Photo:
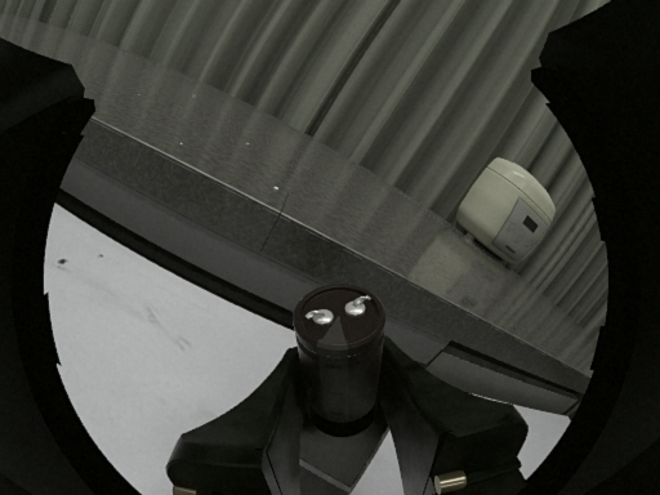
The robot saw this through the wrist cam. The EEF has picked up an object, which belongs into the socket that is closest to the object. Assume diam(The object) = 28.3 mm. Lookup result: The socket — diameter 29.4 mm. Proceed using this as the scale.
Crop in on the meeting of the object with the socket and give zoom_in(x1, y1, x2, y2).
zoom_in(230, 260, 440, 470)
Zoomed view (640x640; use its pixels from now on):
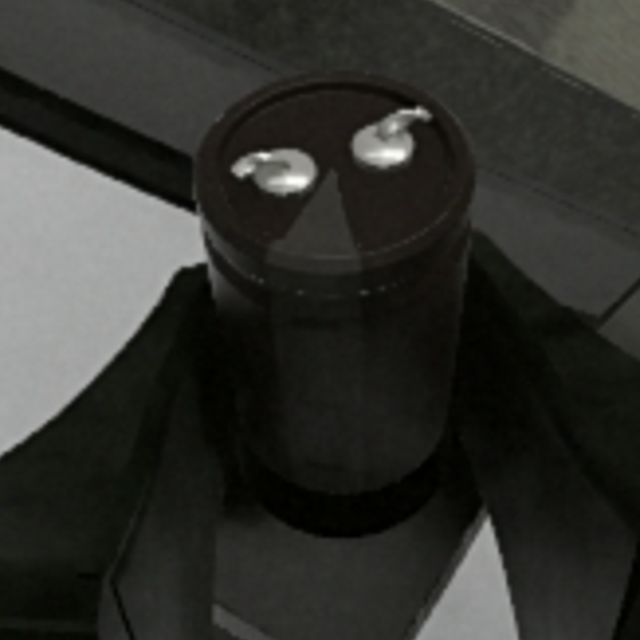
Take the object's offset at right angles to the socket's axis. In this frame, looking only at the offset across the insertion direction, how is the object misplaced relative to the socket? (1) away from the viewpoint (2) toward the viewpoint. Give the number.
1
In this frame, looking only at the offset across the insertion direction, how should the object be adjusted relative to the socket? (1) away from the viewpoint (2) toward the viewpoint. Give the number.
2
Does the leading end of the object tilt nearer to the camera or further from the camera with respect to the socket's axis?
nearer
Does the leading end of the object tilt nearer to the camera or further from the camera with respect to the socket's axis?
nearer
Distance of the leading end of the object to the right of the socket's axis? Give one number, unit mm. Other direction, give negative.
0.3
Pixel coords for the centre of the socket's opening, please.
[343, 439]
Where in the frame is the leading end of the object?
[343, 406]
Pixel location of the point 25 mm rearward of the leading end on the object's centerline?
[339, 301]
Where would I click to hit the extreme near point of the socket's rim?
[350, 538]
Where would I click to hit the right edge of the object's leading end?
[446, 398]
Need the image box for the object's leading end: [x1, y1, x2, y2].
[240, 325, 446, 497]
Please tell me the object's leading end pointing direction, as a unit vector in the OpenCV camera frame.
[0.05, 0.84, 0.53]
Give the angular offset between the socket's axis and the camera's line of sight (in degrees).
21
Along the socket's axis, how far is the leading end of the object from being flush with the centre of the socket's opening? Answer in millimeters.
2.5 mm
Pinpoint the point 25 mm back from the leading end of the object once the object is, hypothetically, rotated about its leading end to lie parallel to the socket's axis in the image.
[338, 322]
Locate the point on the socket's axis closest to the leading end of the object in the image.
[343, 432]
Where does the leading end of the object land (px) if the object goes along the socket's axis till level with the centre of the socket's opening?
[344, 413]
